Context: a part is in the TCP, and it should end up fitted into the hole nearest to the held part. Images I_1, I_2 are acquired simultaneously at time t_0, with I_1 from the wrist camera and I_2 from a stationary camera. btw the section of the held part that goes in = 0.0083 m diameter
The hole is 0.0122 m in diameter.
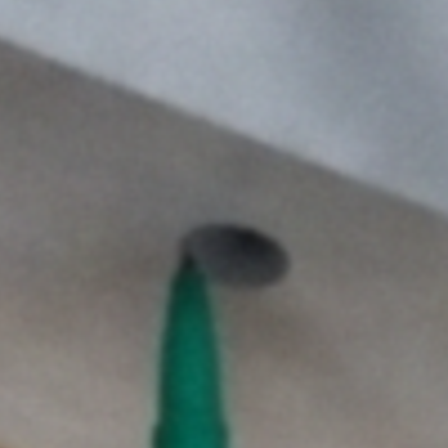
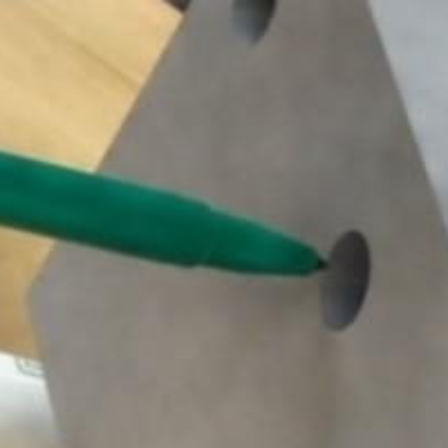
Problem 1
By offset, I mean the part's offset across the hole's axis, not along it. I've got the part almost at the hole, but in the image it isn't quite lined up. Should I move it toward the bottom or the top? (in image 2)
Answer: bottom
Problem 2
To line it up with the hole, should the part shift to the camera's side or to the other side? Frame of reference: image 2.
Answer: the camera's side
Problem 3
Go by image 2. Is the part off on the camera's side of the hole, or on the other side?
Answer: the other side
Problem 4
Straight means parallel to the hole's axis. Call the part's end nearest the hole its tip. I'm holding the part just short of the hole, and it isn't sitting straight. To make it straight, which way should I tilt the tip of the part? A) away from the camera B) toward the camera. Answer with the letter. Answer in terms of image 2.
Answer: B
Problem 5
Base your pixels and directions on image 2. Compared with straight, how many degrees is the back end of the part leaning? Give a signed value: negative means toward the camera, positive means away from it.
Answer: -14°
